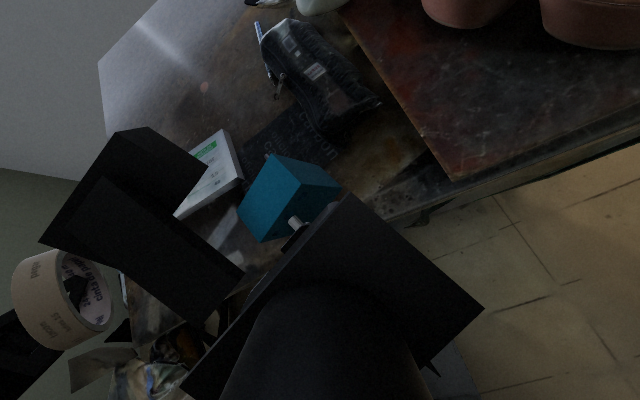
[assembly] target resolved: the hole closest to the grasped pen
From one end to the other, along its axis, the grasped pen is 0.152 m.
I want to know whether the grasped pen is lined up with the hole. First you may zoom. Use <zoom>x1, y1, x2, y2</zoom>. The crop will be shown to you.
<zoom>250, 170, 350, 270</zoom>
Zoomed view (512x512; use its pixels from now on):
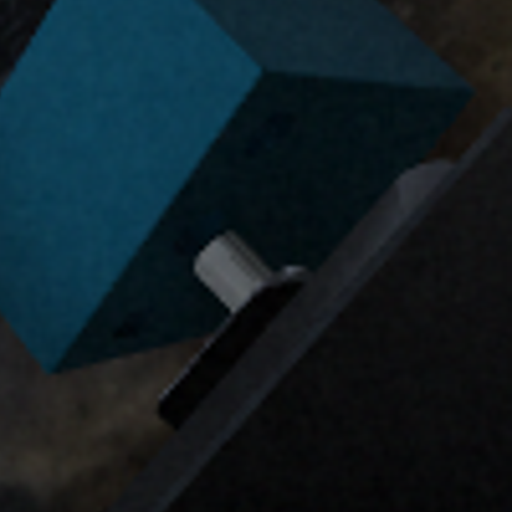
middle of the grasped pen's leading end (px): (216, 252)
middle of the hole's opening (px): (199, 233)
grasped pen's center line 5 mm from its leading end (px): (234, 271)
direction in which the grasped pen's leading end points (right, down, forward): [-0.68, -0.64, 0.37]
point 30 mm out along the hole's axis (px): (306, 355)
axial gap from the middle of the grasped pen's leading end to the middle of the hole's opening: 4.9 mm
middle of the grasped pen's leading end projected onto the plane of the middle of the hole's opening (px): (200, 233)
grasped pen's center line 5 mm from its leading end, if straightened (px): (233, 272)

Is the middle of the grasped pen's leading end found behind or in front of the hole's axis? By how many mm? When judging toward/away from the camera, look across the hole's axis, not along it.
Can't tell exactly from this view: somewhere between 7.0 mm in front and 4.0 mm behind. A closer look or another angle would help.
